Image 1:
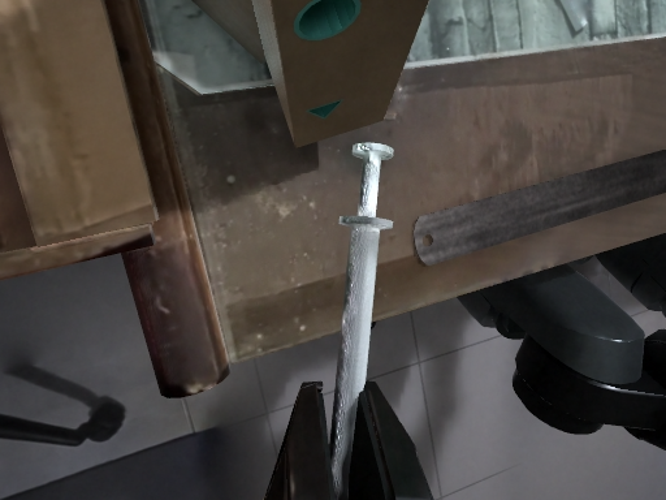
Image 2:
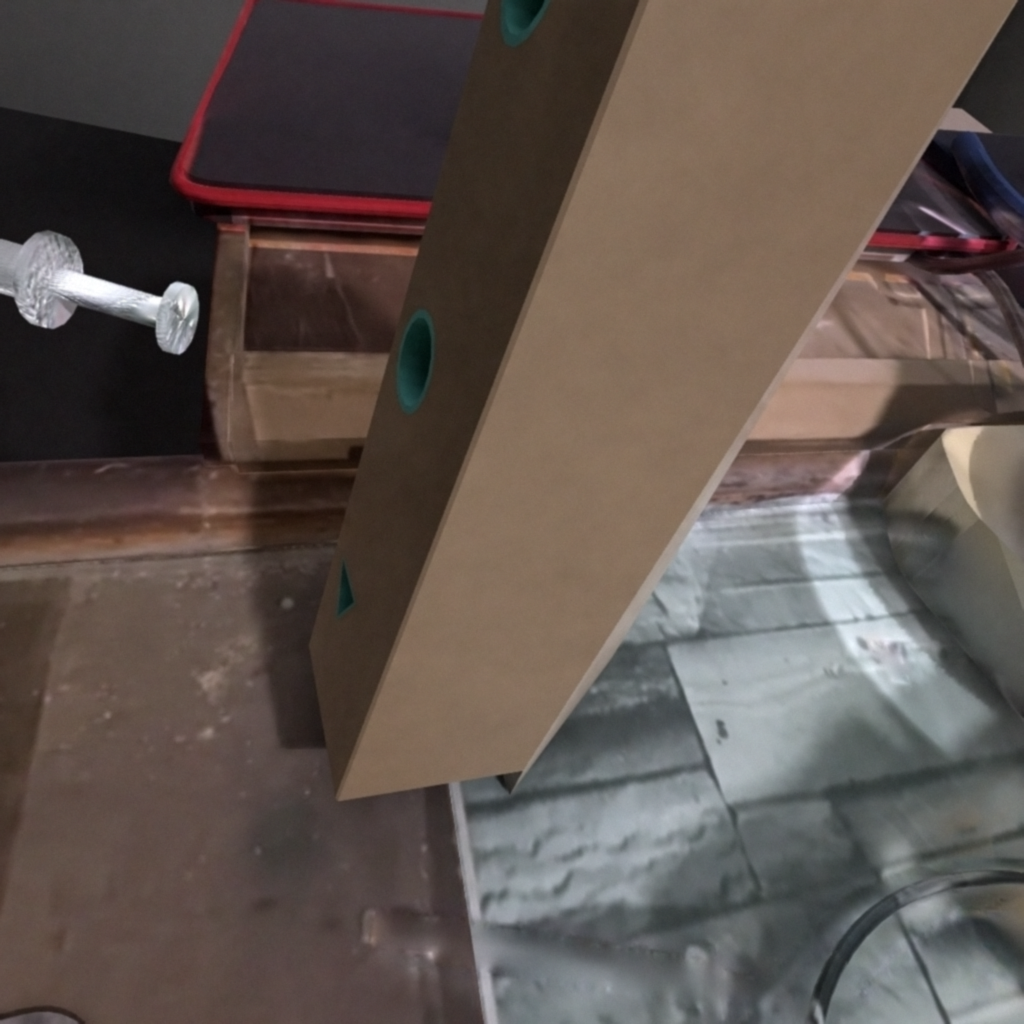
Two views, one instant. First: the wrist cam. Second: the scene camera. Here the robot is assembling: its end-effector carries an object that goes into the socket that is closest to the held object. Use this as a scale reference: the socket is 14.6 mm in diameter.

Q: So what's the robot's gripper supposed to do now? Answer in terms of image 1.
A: Swing the object's back end 24° right, pivoting on its leading end. Then guide it straight in.
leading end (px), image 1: [372, 148]
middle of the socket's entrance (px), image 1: [327, 17]
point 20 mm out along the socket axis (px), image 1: [353, 92]
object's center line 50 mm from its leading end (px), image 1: [352, 356]
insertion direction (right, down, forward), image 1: [-0.32, -0.95, 0.07]
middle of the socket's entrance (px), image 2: [414, 362]
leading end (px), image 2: [183, 320]
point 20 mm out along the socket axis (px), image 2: [291, 339]
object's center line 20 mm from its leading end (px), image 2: [35, 276]
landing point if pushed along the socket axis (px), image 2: [414, 362]
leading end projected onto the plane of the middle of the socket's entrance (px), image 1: [327, 17]
